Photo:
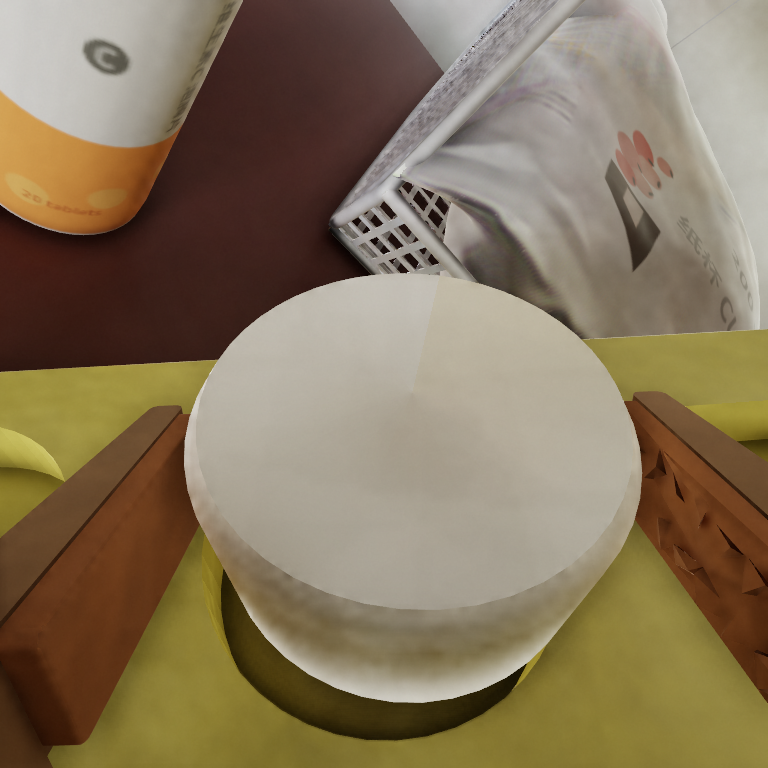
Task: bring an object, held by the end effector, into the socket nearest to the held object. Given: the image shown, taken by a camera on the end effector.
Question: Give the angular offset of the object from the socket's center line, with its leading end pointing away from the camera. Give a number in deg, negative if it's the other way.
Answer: 1
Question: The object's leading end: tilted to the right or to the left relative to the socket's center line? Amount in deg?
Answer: right, 1°
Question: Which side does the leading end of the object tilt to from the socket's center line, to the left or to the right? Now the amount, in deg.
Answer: right, 1°
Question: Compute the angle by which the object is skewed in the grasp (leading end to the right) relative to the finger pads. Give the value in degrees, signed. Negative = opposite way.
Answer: -2
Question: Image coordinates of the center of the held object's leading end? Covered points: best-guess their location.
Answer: [404, 499]
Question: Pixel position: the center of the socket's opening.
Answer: [384, 525]
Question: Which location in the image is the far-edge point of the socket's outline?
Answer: [397, 396]
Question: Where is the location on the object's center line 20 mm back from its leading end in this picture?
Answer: [411, 411]
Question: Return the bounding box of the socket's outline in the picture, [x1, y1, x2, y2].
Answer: [201, 396, 563, 739]
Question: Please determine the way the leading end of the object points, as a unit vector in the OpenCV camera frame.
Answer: [-0.01, 0.69, 0.72]
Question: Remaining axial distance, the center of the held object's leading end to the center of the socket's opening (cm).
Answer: 0.9 cm
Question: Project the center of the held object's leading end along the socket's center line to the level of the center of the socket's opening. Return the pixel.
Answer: [401, 527]
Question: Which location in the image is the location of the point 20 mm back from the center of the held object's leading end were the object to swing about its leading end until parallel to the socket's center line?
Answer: [414, 410]
